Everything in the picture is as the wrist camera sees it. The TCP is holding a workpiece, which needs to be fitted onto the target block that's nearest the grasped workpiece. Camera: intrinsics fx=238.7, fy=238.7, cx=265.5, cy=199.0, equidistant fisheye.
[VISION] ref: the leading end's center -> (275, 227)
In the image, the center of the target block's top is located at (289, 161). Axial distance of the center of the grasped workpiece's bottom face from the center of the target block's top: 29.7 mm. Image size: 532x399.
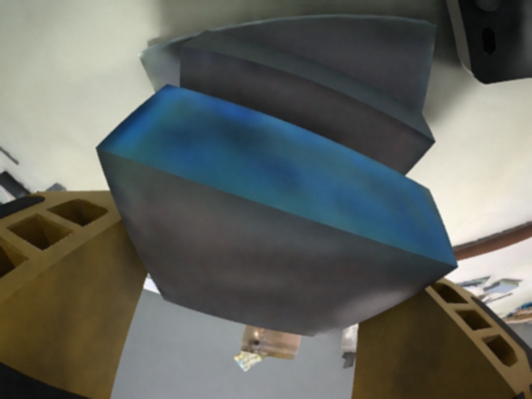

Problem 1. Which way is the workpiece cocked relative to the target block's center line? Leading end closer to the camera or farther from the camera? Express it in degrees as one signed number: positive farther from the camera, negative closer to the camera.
7
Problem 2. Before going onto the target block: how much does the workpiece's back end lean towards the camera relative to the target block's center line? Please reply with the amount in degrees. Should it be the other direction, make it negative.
7
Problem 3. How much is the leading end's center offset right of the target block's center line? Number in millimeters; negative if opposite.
-0.6
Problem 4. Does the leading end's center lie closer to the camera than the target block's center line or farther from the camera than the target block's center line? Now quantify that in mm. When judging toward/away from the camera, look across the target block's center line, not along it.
0.5 mm farther
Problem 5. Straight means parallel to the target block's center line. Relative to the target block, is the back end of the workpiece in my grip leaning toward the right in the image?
Yes
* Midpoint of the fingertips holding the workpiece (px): (274, 240)
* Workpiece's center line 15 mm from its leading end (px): (269, 270)
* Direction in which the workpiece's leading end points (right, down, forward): [0.13, -0.72, 0.68]
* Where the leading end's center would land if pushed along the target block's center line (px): (288, 161)
